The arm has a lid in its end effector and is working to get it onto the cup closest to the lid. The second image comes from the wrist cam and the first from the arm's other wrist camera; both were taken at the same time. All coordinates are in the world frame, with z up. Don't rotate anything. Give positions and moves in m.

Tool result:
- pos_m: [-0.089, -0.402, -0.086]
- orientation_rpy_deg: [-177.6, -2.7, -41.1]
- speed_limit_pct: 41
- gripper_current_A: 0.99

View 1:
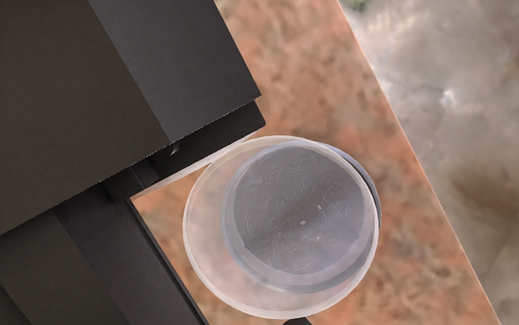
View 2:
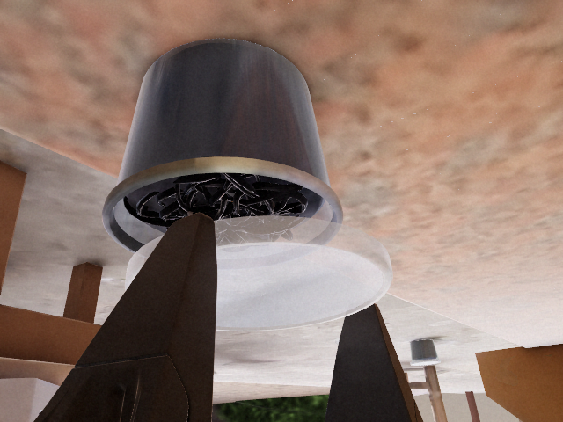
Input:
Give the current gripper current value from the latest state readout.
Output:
0.99 A
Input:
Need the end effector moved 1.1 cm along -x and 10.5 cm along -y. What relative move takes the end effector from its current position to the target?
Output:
[-0.011, -0.105, 0.000]
